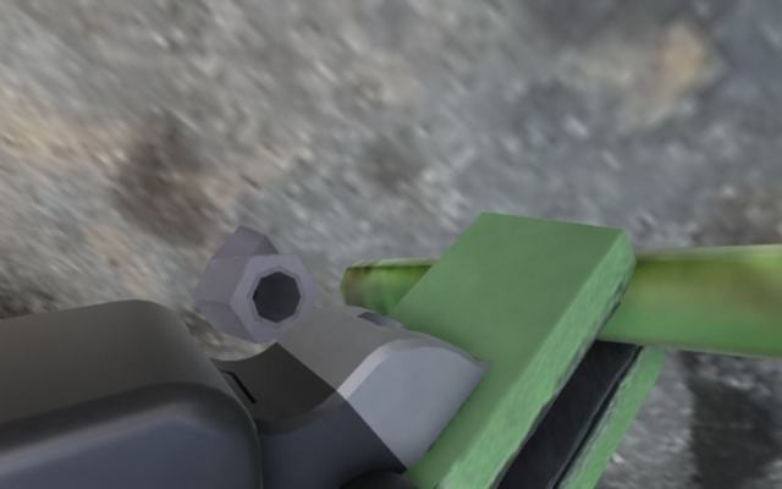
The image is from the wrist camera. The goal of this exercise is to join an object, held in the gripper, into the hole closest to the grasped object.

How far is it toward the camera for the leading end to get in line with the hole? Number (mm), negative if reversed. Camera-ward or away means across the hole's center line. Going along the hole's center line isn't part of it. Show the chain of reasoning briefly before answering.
Leading end at (358, 287), hole at (277, 297)
Gap along the axis ≈ 35.0 mm
Pushed straight in, it lands at (290, 284)
Its miss has a component of 11.2 px away from the camera
Scale that way ≈ 3.13 px/mm
Offset = 11.2 / 3.13 = 3.6 mm
Answer: 3.6
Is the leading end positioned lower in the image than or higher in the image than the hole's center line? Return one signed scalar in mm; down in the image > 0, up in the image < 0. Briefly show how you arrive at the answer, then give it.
Leading end at (358, 287), hole at (277, 297)
Gap along the axis ≈ 35.0 mm
Pushed straight in, it lands at (290, 284)
Its miss has a component of 14.0 px up in the image
Scale that way ≈ 3.42 px/mm
Offset = 14.0 / 3.42 = 4.1 mm
Answer: -4.1
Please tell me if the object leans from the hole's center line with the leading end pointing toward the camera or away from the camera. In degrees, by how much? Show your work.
If it were straight, the object would be seen about 35° from end-on
It's seen about 40° from end-on
Its back end leans 40 - 35 = 5° away from the camera, so its leading end points toward the camera
Answer: Toward, 5°
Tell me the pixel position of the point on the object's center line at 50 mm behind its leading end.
(566, 295)
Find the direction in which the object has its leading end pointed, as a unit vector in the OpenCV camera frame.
[-0.69, 0.05, 0.72]
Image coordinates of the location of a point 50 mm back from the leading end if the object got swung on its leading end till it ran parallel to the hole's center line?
(554, 297)
